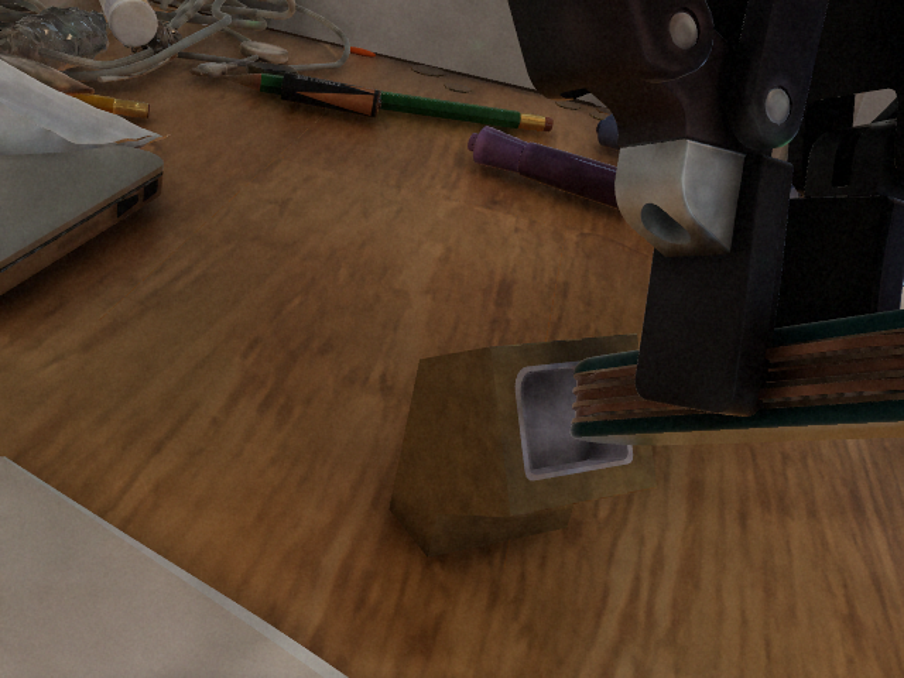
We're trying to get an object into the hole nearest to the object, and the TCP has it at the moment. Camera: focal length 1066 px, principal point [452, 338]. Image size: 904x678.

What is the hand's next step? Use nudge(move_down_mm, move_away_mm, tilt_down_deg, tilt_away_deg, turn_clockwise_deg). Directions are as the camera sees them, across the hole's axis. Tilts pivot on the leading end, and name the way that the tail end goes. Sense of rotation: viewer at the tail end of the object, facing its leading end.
nudge(2.1, 0.1, 0, 1, -12)
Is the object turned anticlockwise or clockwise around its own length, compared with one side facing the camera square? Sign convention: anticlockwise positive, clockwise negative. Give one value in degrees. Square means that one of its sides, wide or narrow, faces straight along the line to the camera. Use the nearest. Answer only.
-10
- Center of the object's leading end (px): [592, 405]
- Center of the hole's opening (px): [575, 416]
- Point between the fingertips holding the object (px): [756, 414]
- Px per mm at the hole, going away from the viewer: 3.9
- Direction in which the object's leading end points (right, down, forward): [-0.50, 0.11, 0.86]
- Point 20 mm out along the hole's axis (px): [642, 412]
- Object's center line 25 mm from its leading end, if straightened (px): [683, 397]
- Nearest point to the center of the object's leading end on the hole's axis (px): [593, 415]
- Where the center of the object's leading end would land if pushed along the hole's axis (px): [573, 406]
